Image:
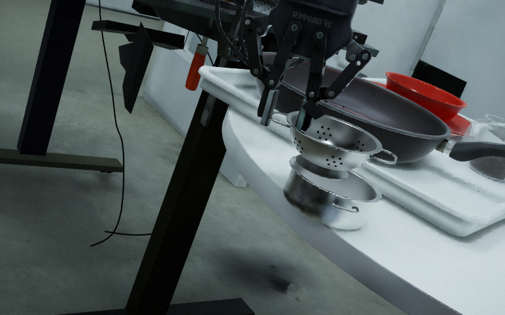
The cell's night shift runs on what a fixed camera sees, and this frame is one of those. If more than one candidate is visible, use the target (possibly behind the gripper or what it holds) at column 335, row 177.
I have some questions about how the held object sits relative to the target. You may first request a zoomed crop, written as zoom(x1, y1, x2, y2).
zoom(220, 50, 430, 260)
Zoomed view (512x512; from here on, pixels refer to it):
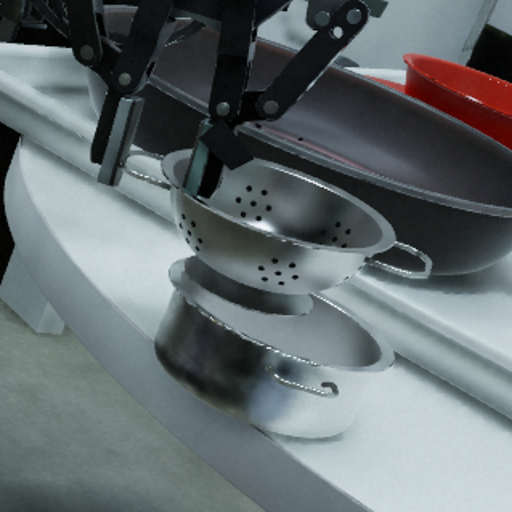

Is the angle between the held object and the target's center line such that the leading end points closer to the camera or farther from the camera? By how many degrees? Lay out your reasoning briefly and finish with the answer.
If it were straight, the held object would be seen about 73° from end-on
It's seen about 71° from end-on
Its top leans 73 - 71 = 2° closer to the camera, so its leading end points farther from the camera
Final answer: Farther, 2 degrees

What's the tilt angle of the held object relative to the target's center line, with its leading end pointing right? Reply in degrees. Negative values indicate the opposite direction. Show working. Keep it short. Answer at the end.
Leading end at (247, 285)
30 mm back along its center line: (270, 221)
If it were straight, that would be at (274, 221)
The difference has a component of 3.8 px left
At about 2.44 px/mm, that's 3.8 / 2.44 = 1.6 mm
Its top leans asin(1.6 / 30) = 3° that way, so its leading end points right
Final answer: +3
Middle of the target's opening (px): (281, 311)
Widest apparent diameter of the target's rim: 218 px
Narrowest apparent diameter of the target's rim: 64 px
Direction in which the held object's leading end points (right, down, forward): [-0.28, 0.90, 0.35]
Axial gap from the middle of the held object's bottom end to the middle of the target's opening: 4.8 mm
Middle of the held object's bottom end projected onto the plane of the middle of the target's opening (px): (243, 295)
